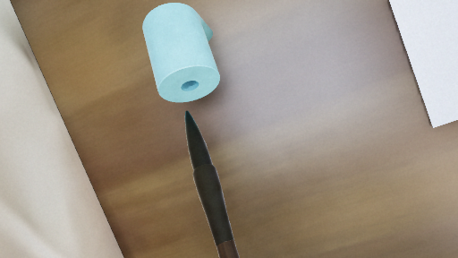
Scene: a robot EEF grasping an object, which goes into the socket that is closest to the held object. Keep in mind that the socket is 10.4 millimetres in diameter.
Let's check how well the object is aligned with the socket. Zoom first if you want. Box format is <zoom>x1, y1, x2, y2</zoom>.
<zoom>100, 50, 230, 180</zoom>
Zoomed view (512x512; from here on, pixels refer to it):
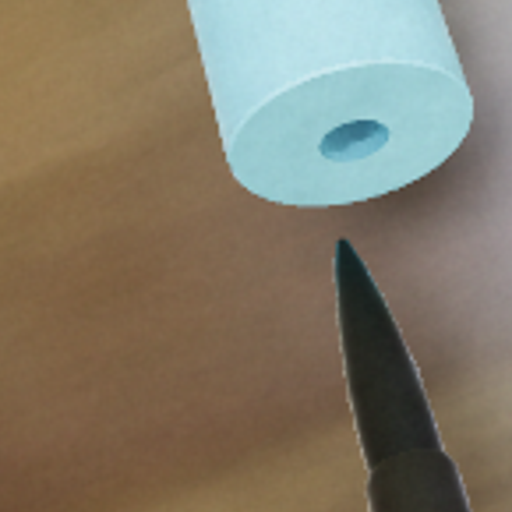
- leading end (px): (341, 240)
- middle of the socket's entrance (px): (354, 141)
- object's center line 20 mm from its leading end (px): (374, 352)
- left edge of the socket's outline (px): (319, 150)
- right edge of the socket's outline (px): (389, 132)
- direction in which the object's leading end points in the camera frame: [-0.31, -0.78, 0.54]
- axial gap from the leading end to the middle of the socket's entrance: 12.7 mm
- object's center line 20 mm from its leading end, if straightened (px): (377, 367)
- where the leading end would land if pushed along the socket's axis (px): (320, 165)
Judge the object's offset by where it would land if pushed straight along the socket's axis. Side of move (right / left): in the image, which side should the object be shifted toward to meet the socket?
Right
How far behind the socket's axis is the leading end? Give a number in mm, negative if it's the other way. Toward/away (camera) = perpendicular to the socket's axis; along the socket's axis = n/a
4.0
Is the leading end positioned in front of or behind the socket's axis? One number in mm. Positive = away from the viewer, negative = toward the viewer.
4.0
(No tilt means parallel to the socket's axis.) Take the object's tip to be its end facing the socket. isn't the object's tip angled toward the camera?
no
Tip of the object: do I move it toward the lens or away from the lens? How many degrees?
Toward the lens, 13°
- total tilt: 13 deg
